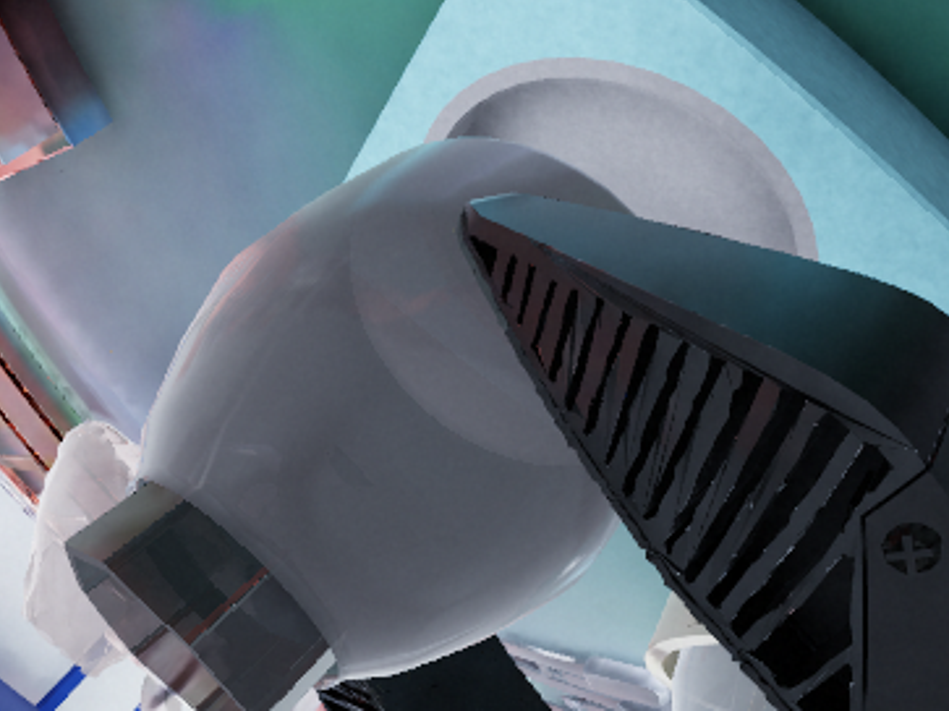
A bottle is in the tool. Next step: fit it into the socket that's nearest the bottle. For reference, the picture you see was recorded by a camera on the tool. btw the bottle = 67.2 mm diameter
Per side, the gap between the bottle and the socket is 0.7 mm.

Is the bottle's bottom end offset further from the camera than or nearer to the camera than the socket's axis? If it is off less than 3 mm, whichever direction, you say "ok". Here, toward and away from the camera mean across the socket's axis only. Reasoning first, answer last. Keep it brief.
Leading end at [505, 317], socket at [601, 255]
Gap along the axis ≈ 14.1 mm
Pushed straight in, it lands at [538, 267]
Its miss has a component of 42.1 px further from the camera
Scale that way ≈ 3.85 px/mm
Offset = 42.1 / 3.85 = 10.9 mm
Answer: Further
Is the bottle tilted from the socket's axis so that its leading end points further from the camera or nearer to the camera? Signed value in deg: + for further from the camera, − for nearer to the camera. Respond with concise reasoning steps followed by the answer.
If it were straight, the bottle would be seen about 52° from end-on
It's seen about 42° from end-on
Its tail end leans 52 - 42 = 10° nearer to the camera, so its leading end points further from the camera
Answer: 10
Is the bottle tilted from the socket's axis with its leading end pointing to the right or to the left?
Right
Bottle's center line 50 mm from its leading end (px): [322, 501]
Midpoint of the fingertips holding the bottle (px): [351, 316]
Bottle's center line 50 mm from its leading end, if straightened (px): [341, 549]
